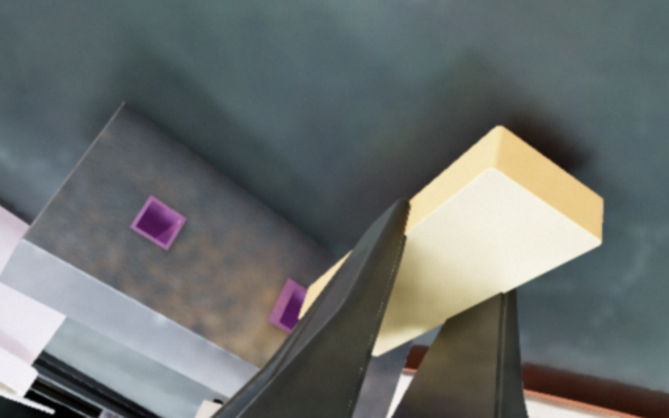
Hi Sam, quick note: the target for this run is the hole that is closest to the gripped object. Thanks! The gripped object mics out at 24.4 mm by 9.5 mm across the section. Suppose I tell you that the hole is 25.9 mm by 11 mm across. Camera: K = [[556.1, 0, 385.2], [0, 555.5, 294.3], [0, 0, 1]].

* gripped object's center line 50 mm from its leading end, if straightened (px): (485, 295)
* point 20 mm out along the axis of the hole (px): (367, 319)
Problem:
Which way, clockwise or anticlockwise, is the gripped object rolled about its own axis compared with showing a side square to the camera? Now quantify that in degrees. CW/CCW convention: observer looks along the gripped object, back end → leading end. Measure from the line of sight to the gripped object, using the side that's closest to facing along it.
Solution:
anticlockwise, 34.6 degrees
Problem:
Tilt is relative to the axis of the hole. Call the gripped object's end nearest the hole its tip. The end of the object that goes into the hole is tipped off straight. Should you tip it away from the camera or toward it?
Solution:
toward
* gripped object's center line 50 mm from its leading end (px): (457, 247)
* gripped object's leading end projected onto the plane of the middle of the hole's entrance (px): (324, 326)
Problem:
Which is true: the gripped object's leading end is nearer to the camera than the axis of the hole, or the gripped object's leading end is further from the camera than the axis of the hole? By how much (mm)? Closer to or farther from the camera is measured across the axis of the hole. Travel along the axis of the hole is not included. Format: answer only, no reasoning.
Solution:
further, 0.2 mm
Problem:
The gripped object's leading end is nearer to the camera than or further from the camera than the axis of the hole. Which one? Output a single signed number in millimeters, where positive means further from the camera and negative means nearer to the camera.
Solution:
0.2
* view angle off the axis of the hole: 33.3 degrees
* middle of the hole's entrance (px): (323, 327)
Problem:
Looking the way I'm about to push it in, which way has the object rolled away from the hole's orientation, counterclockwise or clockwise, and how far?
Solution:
Counterclockwise, 1.9°.
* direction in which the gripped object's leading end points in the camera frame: [-0.51, 0.34, 0.79]
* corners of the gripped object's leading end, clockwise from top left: (307, 288), (384, 326), (376, 357), (296, 318)
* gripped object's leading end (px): (342, 322)
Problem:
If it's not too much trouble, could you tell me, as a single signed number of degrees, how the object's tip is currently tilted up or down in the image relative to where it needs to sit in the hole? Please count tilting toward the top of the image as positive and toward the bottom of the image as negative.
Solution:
-12.0°
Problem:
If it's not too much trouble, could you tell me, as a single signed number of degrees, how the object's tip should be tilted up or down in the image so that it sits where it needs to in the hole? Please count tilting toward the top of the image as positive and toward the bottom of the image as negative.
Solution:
+12.0°
